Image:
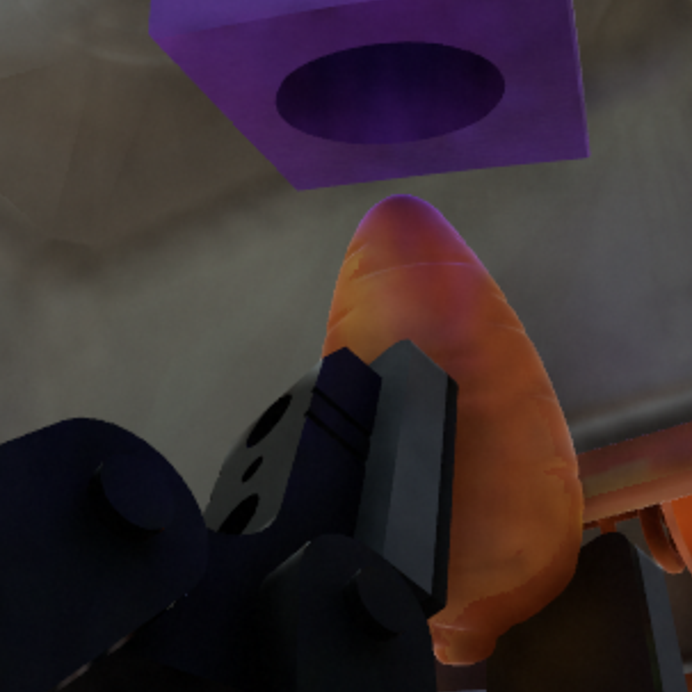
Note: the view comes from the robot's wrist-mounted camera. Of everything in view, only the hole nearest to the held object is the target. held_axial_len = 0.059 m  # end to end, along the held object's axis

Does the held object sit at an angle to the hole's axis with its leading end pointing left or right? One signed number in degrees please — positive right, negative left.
-6
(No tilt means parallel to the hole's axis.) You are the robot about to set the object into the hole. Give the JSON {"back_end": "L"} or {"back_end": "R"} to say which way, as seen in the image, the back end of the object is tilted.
{"back_end": "R"}
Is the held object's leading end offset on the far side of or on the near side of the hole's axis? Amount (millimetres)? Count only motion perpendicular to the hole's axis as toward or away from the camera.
far side, 17.6 mm
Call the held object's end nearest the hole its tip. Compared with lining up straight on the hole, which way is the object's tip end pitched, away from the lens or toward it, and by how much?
Away from the lens, 7°
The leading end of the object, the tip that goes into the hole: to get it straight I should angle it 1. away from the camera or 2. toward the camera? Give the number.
2
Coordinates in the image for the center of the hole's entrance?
[391, 98]
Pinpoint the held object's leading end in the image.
[400, 200]
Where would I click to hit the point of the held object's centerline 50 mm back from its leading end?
[461, 586]
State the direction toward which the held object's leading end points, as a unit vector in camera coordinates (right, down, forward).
[-0.15, -0.95, 0.27]
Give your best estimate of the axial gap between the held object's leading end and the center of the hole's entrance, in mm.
6.4 mm
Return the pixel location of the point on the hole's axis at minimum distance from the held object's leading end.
[393, 148]
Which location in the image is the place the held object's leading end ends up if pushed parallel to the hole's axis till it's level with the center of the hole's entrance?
[398, 155]
